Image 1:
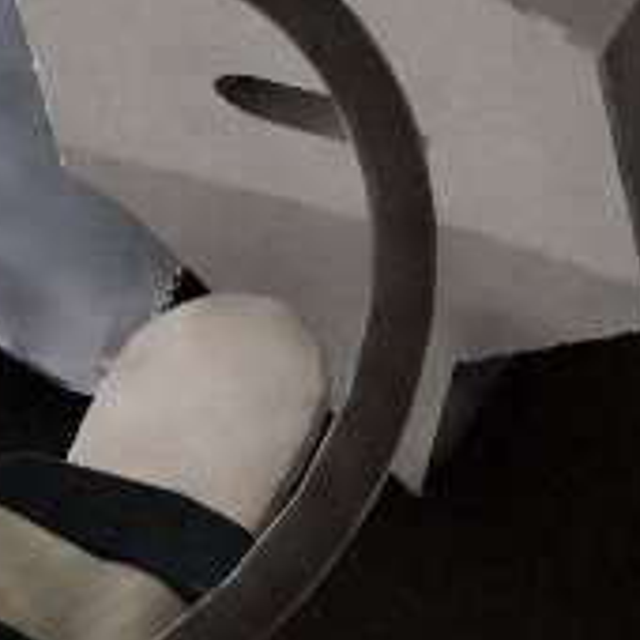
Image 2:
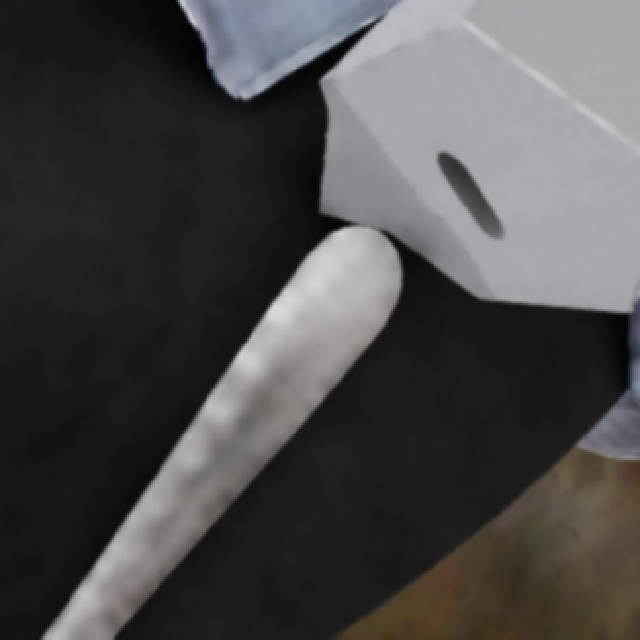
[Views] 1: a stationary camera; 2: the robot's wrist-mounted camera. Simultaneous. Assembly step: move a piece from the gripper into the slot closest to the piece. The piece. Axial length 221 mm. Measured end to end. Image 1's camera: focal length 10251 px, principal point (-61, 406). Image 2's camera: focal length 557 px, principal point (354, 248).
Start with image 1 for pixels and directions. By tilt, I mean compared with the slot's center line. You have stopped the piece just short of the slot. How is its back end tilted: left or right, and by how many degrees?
Right, 5.9°
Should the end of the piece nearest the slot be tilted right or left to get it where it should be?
right
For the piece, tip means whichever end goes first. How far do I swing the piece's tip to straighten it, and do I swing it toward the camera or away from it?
3.9°, away from the camera
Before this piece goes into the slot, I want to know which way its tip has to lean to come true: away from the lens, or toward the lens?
Away from the lens
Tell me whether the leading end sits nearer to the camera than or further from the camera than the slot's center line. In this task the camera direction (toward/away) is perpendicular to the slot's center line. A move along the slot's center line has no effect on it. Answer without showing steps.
further
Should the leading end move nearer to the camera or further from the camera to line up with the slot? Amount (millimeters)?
nearer, 11.3 mm
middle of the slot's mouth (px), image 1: (321, 115)
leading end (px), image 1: (263, 300)
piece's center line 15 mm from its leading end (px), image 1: (196, 435)
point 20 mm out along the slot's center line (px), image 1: (217, 275)
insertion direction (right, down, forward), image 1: [0.48, -0.71, 0.51]
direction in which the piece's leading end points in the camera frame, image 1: [0.40, -0.79, 0.45]
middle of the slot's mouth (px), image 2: (471, 197)
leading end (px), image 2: (387, 240)
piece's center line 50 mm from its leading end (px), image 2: (211, 469)
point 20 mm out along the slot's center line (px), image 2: (415, 279)
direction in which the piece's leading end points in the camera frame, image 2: [0.59, -0.75, 0.29]
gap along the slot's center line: 12.4 mm
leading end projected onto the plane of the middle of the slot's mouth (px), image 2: (421, 195)
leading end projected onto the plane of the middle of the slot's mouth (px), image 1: (326, 202)
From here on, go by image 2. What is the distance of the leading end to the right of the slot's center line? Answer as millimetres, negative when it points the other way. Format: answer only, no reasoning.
-8.0
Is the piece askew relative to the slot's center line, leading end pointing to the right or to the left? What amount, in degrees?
right, 0.8 degrees
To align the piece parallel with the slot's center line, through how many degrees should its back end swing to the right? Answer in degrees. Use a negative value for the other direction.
0.8
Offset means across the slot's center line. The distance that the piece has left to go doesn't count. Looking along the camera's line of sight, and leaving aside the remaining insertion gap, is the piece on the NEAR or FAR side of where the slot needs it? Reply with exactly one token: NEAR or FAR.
FAR
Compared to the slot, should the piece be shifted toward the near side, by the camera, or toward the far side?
Toward the near side, 9.2 mm.
